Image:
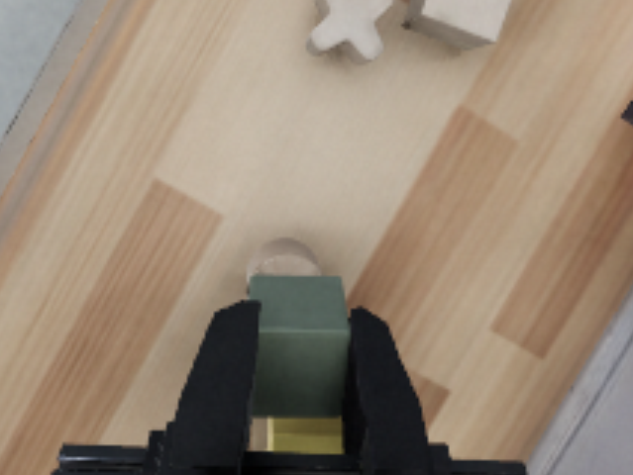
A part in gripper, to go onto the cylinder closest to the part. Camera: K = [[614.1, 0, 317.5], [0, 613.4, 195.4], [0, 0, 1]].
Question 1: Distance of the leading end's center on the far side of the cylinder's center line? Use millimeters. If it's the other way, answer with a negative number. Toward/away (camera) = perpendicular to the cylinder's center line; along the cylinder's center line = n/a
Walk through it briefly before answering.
Leading end at (294, 315), cylinder at (287, 294)
Gap along the axis ≈ 31.7 mm
Pushed straight on, it lands at (288, 285)
Its miss has a component of 8.6 px towards the camera
Scale that way ≈ 2.79 px/mm
Offset = 8.6 / 2.79 = 3.1 mm
=> -3.1
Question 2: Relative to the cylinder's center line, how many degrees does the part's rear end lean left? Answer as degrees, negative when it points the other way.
6
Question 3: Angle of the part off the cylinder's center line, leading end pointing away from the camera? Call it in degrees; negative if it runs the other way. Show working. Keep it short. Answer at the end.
Leading end at (294, 315)
20 mm back along its center line: (295, 358)
If it were straight, that would be at (299, 339)
The difference has a component of 18.7 px away from the camera
At about 3.59 px/mm, that's 18.7 / 3.59 = 5.2 mm
Its rear end leans asin(5.2 / 20) = 15° that way, so its leading end points towards the camera
=> -15
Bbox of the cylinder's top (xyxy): [246, 255, 327, 333]
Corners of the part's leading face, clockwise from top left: (250, 272), (343, 275), (335, 355), (248, 353)
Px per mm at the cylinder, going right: 2.9
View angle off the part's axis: 35°
